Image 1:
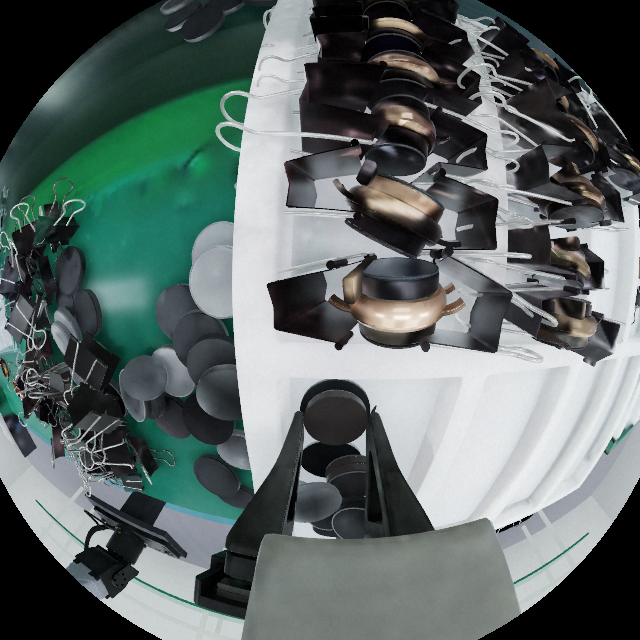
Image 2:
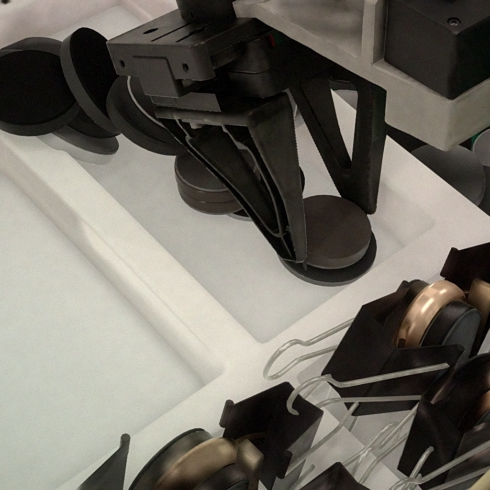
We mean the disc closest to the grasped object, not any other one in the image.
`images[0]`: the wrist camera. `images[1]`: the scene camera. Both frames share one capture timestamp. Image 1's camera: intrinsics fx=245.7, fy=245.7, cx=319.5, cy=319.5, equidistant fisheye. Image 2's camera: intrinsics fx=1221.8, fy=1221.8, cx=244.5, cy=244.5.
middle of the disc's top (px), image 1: [335, 412]
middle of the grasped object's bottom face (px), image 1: [335, 415]
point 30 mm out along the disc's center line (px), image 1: [336, 449]
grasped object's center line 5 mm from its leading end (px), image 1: [335, 420]
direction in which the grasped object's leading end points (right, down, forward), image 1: [0.05, -0.25, 0.97]
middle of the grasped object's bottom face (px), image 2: [326, 237]
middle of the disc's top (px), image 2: [325, 241]
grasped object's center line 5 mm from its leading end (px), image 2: [327, 228]
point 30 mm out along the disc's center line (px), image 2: [334, 190]
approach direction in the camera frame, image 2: [-0.05, 0.65, 0.75]
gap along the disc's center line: 3 mm
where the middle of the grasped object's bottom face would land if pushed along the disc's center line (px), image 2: [325, 241]
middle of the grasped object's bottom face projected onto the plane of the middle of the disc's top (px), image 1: [335, 412]
